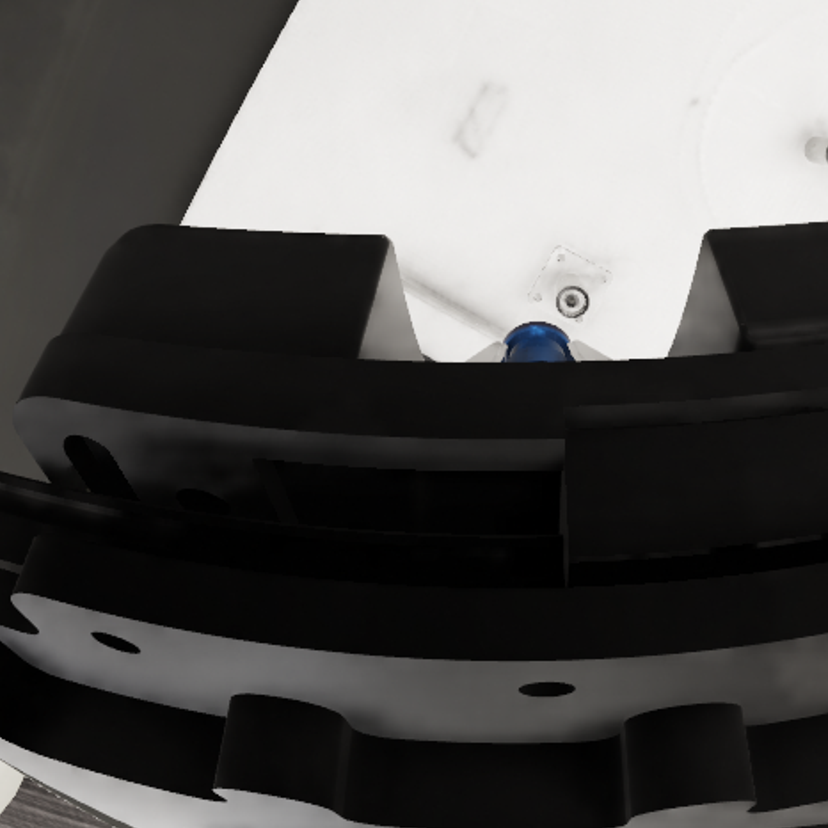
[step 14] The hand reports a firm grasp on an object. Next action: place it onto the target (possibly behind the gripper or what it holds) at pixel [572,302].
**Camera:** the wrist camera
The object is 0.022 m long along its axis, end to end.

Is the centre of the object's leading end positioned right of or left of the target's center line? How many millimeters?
left, 8.9 mm
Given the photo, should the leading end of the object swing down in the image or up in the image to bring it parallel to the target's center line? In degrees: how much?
down, 14 deg
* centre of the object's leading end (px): (536, 349)
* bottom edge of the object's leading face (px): (536, 378)
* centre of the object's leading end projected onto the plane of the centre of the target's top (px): (536, 304)
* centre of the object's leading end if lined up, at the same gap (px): (580, 347)
